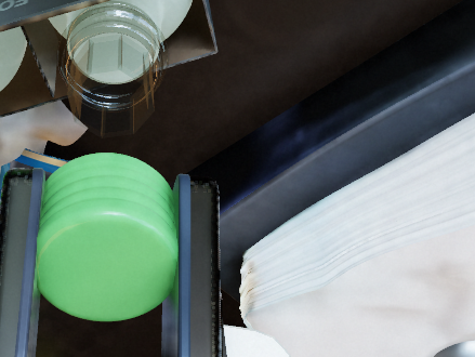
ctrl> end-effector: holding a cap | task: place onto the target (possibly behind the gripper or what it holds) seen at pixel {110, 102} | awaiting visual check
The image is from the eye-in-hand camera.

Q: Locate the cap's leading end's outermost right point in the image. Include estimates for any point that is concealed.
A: [175, 210]
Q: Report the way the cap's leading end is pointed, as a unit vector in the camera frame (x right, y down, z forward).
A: [0.01, -0.62, 0.78]
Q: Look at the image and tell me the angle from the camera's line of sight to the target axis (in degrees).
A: 32.9 degrees
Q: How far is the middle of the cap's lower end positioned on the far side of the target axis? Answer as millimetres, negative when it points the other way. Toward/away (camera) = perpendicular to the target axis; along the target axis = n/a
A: -5
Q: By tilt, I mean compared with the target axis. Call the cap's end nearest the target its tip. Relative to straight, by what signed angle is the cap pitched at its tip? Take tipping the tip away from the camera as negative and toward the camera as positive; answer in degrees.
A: -3.5°
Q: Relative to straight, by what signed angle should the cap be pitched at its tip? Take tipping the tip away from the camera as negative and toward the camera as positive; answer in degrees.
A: +3.5°
